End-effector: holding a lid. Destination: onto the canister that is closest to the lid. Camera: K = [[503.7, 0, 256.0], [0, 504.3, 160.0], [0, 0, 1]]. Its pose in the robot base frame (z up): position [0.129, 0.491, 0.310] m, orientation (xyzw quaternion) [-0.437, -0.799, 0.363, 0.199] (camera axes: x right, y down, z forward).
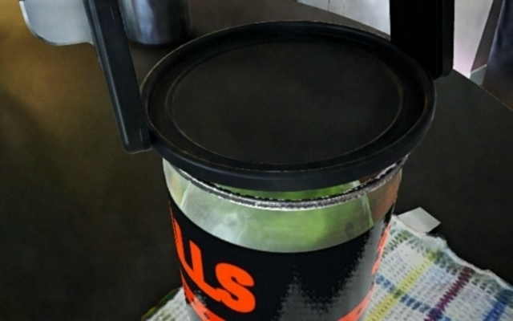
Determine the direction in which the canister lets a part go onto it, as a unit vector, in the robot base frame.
[0.00, 0.00, -1.00]

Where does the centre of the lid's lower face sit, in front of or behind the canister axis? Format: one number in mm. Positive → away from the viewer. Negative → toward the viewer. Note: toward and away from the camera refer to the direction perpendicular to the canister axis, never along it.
0

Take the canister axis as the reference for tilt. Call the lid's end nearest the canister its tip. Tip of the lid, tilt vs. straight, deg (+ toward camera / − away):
2°

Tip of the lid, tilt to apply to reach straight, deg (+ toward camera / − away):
-2°

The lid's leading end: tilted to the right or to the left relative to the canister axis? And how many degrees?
3° right

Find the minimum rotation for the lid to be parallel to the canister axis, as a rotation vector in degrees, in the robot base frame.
[-4, 0, 0]
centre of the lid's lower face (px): (284, 97)
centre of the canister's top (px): (284, 110)
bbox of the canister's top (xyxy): [153, 48, 414, 203]
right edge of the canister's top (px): (415, 115)
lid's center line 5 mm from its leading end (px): (283, 81)
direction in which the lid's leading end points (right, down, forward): [0.06, 0.77, 0.63]
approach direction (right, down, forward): [0.00, 0.75, 0.66]
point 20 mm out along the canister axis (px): (286, 48)
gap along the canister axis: 5 mm
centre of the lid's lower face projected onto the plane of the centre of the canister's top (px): (283, 111)
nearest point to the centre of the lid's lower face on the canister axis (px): (284, 96)
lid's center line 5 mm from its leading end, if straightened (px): (284, 82)
